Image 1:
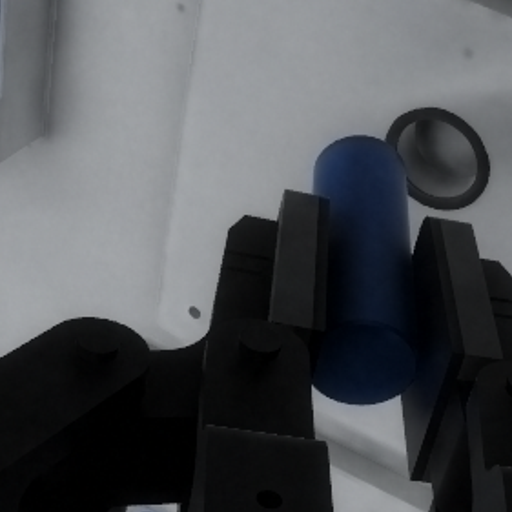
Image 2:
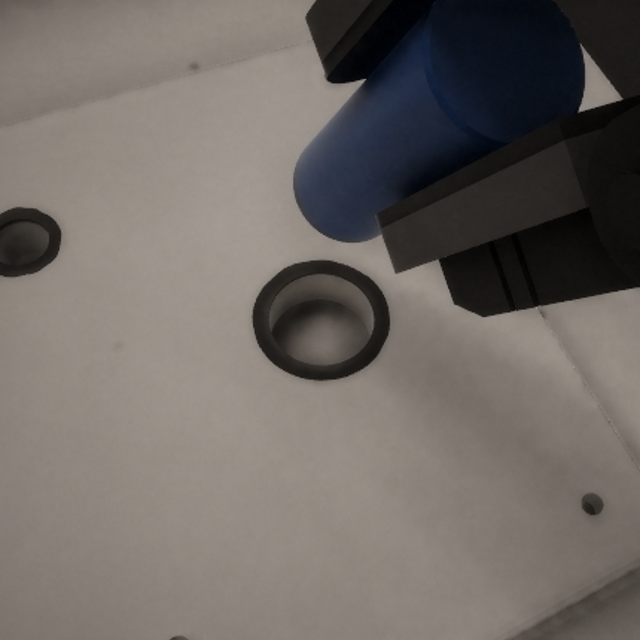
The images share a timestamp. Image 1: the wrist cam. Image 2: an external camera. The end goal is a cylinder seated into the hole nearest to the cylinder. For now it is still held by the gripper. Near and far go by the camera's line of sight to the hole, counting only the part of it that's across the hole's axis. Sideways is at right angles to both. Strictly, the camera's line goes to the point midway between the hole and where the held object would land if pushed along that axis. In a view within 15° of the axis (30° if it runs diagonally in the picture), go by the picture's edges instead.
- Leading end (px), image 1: (359, 173)
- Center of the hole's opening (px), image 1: (436, 159)
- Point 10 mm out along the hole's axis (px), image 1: (415, 182)
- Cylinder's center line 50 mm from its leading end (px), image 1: (360, 365)
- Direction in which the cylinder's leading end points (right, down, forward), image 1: [-0.03, -0.45, 0.89]
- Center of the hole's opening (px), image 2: (322, 317)
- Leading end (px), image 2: (348, 187)
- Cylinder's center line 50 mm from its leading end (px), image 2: (507, 60)
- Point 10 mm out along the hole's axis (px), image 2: (323, 286)
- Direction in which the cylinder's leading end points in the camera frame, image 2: [-0.36, 0.08, 0.93]
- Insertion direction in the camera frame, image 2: [-0.13, 0.47, 0.87]
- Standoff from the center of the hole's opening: 23.3 mm
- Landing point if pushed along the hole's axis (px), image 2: (340, 272)
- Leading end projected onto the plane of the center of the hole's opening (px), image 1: (413, 119)
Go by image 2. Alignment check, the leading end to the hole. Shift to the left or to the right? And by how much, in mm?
Left, 2.4 mm
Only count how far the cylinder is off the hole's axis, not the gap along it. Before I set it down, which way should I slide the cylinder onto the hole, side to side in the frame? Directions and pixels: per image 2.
Left
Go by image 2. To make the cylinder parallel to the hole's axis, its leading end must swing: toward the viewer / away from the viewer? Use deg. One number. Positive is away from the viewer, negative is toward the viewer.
-22
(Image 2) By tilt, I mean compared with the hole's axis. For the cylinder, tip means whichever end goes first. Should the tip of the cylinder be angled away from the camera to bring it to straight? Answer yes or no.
no
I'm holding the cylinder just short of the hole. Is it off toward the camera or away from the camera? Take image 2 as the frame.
It's off away from the camera.
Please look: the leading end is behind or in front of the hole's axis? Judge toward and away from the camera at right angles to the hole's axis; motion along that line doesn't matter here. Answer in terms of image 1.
In front
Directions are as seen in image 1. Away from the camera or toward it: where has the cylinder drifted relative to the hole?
Toward it
